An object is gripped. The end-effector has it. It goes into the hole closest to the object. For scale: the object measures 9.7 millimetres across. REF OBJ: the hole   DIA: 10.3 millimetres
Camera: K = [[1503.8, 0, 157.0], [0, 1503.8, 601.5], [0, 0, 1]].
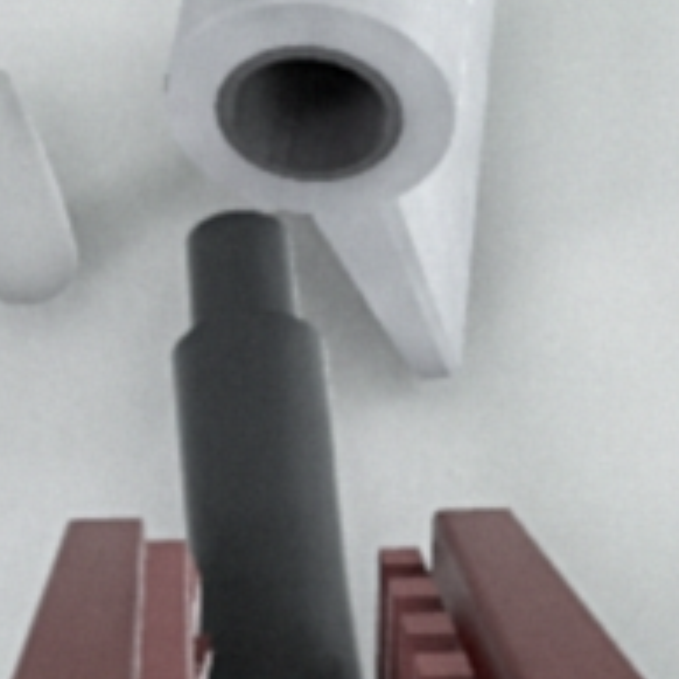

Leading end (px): (237, 246)
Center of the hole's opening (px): (308, 117)
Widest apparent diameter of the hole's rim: 161 px
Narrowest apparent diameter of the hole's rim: 115 px
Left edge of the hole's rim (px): (229, 104)
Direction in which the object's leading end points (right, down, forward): [-0.05, -0.89, 0.46]
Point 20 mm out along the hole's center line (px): (267, 374)
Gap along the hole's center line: 8.4 mm
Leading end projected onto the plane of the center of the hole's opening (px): (254, 146)
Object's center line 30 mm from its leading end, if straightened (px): (162, 671)

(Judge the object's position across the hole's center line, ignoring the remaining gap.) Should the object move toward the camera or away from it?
toward

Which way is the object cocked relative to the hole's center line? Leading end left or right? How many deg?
Left, 12°

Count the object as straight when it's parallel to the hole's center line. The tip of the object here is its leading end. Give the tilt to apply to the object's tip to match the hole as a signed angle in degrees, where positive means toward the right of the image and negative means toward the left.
+12°

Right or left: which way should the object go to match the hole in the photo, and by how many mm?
Right, 3.2 mm

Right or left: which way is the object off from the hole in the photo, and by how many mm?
Left, 3.2 mm

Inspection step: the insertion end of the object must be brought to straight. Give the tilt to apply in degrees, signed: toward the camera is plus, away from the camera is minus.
3°
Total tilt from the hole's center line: 12°
